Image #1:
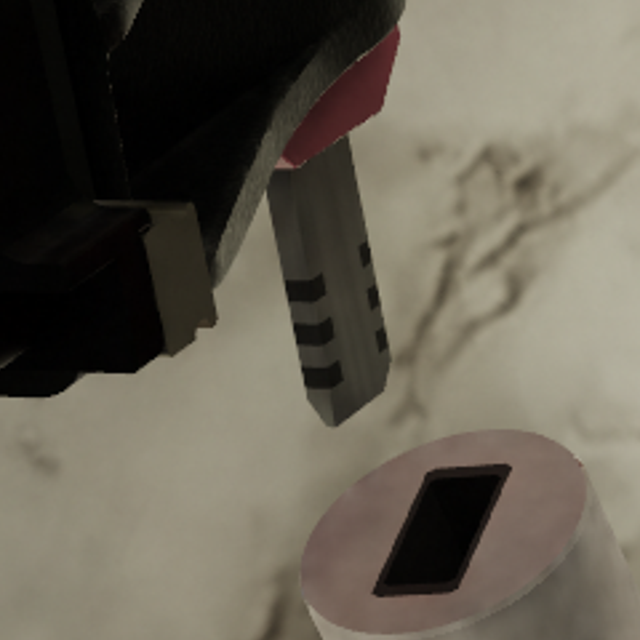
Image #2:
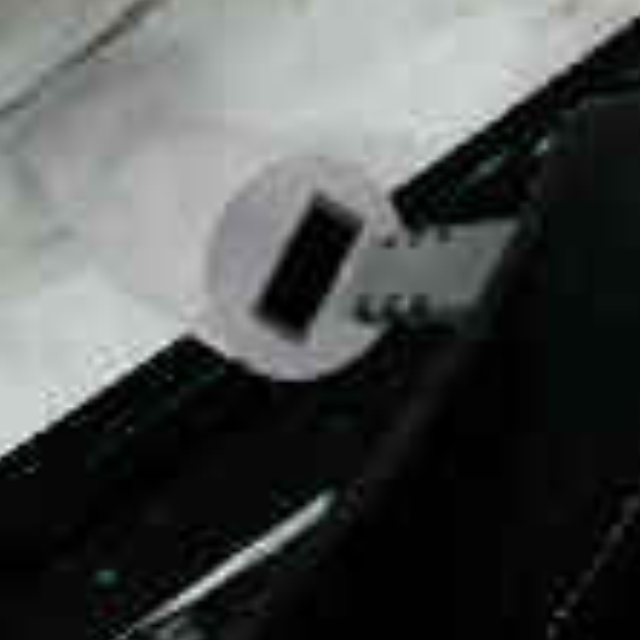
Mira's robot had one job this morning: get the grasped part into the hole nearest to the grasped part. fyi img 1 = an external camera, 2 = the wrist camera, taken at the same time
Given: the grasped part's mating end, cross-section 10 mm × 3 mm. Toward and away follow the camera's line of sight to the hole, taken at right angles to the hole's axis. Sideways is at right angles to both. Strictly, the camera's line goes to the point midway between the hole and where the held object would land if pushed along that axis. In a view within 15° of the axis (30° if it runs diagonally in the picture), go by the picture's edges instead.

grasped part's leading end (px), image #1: [355, 410]
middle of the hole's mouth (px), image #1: [442, 529]
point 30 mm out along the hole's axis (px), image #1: [321, 269]
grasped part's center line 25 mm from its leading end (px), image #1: [302, 141]
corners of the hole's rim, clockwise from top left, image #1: [430, 479], [502, 474], [454, 582], [381, 586]
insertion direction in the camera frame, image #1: [0.35, 0.75, 0.56]
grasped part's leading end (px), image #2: [352, 282]
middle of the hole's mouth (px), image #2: [308, 268]
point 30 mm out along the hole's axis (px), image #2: [456, 326]
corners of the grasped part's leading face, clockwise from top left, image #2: [361, 241], [373, 252], [343, 323], [330, 312]
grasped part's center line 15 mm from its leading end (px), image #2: [454, 273]
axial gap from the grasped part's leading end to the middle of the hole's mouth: 14.2 mm
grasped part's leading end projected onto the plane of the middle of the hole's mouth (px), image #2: [289, 257]
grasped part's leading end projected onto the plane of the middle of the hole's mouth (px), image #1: [412, 531]
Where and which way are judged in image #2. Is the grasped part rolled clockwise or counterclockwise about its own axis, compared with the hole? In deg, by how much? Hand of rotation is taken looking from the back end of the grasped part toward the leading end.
clockwise, 8°
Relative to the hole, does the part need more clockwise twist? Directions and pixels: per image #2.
No.
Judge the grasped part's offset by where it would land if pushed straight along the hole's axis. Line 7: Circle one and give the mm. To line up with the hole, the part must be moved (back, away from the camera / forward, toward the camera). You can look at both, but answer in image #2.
Back, away from the camera, 3.0 mm
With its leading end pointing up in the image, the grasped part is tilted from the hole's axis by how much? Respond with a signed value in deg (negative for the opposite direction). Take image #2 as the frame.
-17
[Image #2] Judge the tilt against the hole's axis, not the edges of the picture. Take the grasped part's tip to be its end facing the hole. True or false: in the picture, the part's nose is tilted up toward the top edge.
False
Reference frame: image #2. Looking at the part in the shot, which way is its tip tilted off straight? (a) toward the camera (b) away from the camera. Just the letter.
a
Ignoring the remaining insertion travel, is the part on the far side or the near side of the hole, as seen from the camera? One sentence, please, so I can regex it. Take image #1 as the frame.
It is on the far side.
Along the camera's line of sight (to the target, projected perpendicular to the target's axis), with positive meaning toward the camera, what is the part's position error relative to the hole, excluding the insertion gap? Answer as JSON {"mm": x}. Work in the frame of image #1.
{"mm": -1.7}
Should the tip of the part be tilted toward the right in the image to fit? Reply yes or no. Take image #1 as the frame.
yes
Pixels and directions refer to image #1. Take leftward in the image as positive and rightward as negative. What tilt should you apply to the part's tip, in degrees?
-13°
